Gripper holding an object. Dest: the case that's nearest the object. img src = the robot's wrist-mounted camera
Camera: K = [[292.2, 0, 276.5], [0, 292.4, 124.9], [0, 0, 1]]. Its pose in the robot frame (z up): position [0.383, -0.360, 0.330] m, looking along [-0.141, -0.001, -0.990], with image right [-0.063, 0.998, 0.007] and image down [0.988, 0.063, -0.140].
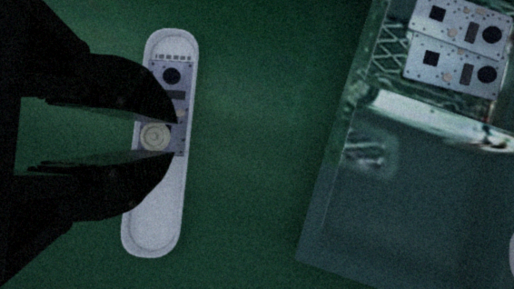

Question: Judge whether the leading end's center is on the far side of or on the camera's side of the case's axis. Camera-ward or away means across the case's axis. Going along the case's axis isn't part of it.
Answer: Camera's side

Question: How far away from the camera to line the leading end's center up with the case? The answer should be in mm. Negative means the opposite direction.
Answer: 2

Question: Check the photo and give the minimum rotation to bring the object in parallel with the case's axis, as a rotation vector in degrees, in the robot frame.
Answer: [-1, -6, 0]

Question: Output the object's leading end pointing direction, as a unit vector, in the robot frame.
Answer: [-0.10, 0.02, -1.00]

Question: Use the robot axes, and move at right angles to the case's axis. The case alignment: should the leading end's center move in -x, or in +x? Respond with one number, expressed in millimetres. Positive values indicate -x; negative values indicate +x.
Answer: 1

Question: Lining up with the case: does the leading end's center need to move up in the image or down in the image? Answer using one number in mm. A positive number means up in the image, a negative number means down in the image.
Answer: 1

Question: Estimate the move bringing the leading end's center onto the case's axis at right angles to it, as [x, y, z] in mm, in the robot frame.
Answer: [-1.1, -2.1, 0.0]

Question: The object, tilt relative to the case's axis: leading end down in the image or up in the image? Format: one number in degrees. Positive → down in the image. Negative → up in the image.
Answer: -6

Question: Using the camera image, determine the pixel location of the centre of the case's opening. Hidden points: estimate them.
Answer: [160, 136]

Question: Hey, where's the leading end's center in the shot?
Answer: [155, 136]

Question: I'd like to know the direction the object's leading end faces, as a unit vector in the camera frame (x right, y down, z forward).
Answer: [0.02, 0.05, 1.00]

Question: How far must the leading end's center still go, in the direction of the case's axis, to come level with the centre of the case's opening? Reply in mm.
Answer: 13 mm

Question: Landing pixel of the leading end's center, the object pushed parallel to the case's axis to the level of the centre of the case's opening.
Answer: [163, 138]
